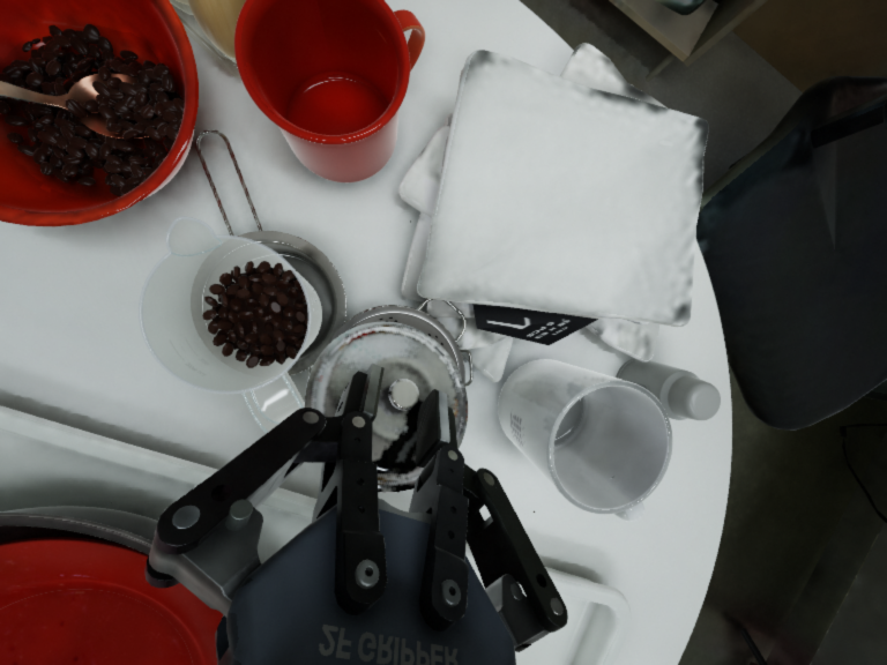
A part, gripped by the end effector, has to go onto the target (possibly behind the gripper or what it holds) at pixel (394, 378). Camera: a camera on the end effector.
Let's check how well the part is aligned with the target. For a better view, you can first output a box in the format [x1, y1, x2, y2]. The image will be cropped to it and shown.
[260, 240, 580, 560]
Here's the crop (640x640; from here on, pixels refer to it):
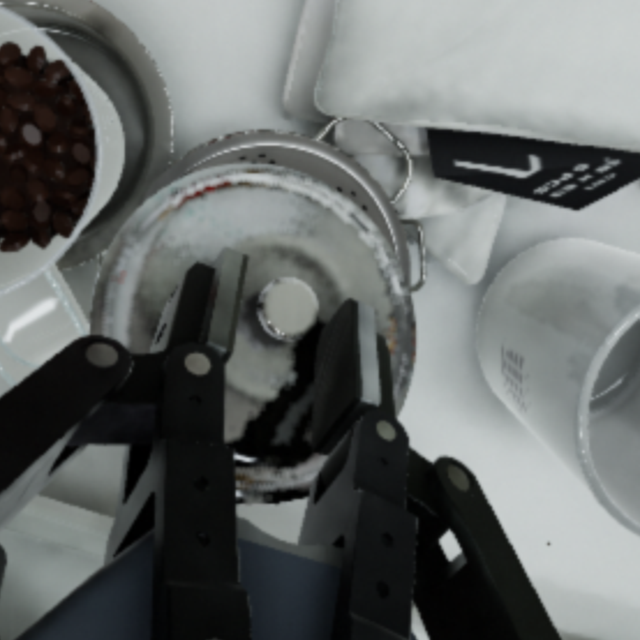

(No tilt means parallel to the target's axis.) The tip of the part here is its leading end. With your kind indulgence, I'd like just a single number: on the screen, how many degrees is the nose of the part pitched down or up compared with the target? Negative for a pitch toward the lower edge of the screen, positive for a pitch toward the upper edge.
-24°

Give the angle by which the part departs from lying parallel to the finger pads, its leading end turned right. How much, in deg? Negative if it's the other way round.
0

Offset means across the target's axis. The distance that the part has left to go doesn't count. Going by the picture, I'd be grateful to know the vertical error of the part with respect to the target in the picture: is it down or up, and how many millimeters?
Down, 4.6 mm

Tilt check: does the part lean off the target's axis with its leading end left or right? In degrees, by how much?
left, 18°

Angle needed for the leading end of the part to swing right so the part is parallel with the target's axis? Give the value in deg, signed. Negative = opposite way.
18
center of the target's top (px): (268, 277)
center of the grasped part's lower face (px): (268, 320)
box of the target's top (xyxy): [116, 131, 411, 420]
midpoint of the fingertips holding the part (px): (286, 297)
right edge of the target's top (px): (412, 273)
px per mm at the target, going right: 2.9
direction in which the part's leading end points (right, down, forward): [-0.44, 0.35, 0.82]

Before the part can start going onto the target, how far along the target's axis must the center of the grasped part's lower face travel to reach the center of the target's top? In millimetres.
Unclear from nearly end-on: about 36 to 62 mm. A side view would settle it.
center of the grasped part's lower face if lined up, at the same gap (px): (272, 304)
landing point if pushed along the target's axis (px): (265, 290)
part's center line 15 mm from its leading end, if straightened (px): (269, 334)
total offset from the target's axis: 4.7 mm
